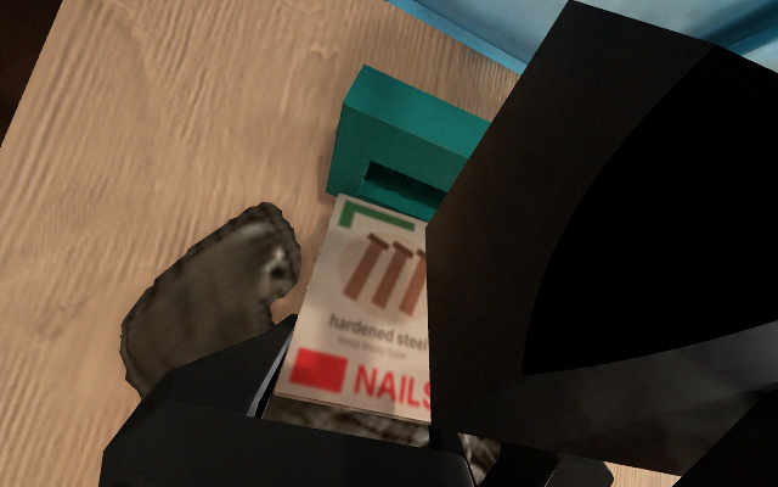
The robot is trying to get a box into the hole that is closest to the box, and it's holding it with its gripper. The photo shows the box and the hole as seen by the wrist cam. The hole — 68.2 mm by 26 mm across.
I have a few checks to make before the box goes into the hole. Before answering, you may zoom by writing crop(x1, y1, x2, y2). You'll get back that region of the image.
crop(250, 60, 610, 420)
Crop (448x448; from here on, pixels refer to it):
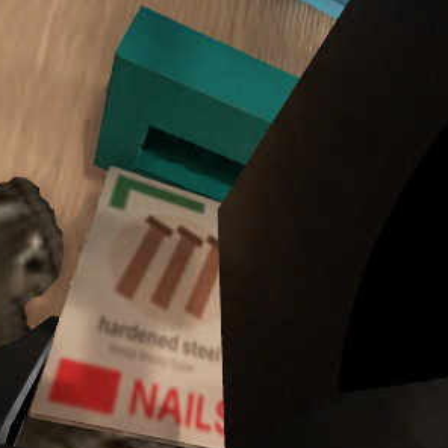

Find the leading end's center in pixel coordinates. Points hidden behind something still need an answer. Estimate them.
x=177, y=205

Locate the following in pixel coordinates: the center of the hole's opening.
x=216, y=177

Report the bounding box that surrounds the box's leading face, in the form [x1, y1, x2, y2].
[99, 163, 258, 239]

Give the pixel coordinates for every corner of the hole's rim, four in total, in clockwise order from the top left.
x=148, y=124, x=307, y=191, x=273, y=221, x=133, y=165

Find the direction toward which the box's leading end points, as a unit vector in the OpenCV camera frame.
[0.15, -0.84, 0.52]

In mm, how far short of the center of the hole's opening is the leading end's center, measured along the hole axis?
7 mm

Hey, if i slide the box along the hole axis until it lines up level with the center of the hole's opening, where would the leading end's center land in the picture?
x=180, y=193

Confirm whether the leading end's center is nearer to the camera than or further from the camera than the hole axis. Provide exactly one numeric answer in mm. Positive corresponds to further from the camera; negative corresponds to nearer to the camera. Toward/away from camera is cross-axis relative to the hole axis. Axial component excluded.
17

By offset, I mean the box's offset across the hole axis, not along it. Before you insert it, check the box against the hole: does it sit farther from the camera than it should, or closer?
Farther

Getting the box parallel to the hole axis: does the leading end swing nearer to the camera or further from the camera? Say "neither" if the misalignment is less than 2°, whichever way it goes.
neither

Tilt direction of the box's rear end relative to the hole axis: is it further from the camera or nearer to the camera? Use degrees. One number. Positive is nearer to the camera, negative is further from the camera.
-1

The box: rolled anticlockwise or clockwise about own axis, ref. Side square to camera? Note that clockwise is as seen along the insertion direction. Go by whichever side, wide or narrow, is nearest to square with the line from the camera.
clockwise

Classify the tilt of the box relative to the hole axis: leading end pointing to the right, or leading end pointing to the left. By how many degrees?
5° left

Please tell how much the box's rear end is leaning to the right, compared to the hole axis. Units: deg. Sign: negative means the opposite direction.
5

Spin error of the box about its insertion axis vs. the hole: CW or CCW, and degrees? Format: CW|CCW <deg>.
CW 2

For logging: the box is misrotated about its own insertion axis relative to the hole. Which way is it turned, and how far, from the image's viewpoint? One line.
clockwise 2 degrees
